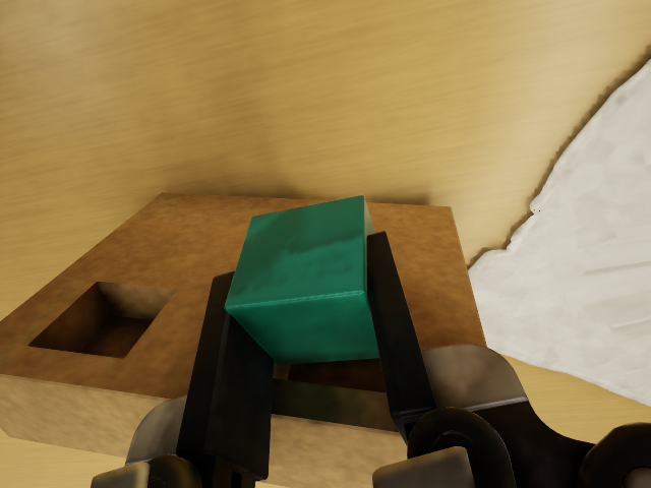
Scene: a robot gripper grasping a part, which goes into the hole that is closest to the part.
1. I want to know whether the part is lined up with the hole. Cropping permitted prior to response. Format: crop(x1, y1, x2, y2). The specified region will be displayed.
crop(180, 110, 500, 430)
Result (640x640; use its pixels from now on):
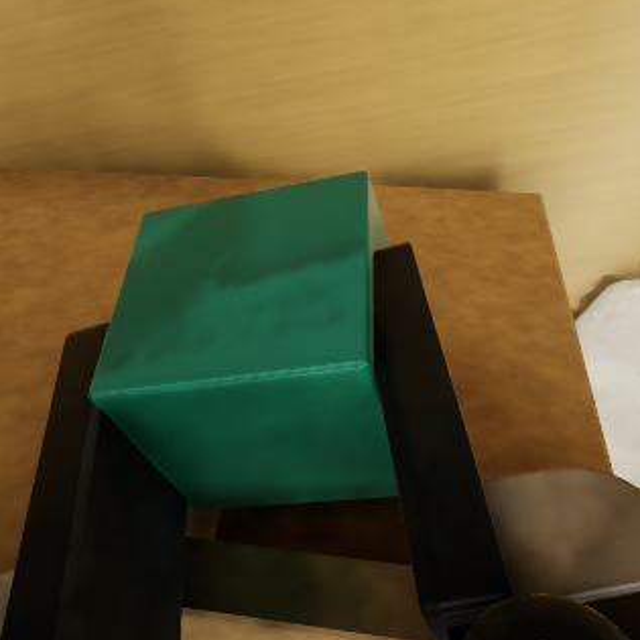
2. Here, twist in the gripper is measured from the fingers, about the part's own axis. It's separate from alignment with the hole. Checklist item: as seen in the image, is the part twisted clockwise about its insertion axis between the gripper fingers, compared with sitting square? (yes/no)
Yes
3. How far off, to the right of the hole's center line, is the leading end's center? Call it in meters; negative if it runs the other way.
-0.0008
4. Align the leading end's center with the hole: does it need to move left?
no
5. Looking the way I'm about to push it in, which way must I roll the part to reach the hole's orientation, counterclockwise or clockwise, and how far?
Clockwise, 3°.
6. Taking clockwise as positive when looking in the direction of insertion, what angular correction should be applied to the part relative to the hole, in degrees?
3°
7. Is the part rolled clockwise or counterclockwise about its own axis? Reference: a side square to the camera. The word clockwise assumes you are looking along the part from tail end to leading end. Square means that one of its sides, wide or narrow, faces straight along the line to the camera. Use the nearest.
clockwise
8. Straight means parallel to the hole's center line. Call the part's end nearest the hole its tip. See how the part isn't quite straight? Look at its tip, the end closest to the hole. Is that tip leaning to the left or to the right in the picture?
Right
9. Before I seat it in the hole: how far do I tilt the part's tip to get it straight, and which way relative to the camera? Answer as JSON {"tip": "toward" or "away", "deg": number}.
{"tip": "toward", "deg": 13}
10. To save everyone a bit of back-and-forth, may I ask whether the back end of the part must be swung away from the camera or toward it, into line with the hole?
Away
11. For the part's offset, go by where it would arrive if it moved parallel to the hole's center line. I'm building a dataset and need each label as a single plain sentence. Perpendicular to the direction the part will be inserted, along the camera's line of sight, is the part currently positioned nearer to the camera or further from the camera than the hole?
It is positioned further from the camera.
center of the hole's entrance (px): (315, 460)
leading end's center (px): (307, 407)
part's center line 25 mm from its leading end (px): (243, 288)
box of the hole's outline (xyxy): [178, 380, 427, 567]
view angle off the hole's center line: 41 degrees
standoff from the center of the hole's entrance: 0.0072 m
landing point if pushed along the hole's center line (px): (308, 444)
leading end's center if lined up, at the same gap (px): (314, 423)
